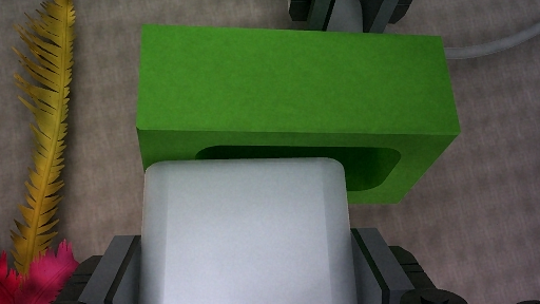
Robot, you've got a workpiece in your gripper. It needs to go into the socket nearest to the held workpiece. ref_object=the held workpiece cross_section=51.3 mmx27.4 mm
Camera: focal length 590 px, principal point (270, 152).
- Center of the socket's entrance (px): (295, 170)
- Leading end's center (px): (245, 177)
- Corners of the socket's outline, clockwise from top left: (195, 144), (409, 147), (376, 191), (194, 190)
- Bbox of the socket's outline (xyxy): [194, 144, 409, 191]
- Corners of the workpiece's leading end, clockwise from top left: (141, 158), (346, 154), (332, 193), (157, 197)
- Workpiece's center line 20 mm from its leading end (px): (246, 249)
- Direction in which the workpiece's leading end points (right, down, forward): [-0.04, -0.90, 0.43]
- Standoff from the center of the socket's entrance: 0 mm
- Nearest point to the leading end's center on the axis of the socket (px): (295, 171)
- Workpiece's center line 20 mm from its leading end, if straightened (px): (247, 249)
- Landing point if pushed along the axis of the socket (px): (245, 176)

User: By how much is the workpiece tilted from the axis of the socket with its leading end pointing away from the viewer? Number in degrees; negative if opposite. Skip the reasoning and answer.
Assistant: 0

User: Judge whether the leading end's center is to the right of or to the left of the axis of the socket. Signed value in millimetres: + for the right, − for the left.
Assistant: -13

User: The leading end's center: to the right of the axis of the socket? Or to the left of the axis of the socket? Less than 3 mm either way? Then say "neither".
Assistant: Left

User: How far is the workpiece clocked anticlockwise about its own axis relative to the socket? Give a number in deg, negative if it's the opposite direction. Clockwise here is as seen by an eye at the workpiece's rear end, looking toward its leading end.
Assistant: +5

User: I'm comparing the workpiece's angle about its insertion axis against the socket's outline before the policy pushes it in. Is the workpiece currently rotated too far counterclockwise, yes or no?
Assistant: Yes.

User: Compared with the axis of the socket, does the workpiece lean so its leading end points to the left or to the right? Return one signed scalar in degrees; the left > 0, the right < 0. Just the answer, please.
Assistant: 0

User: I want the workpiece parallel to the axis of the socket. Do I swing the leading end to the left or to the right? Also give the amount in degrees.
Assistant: 0°

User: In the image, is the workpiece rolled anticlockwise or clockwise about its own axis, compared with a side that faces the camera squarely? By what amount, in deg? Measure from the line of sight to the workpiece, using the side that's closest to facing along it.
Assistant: 0°

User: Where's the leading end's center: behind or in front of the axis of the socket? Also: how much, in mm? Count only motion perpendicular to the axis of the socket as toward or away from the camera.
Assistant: 3 mm behind

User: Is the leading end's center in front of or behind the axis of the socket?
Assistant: Behind
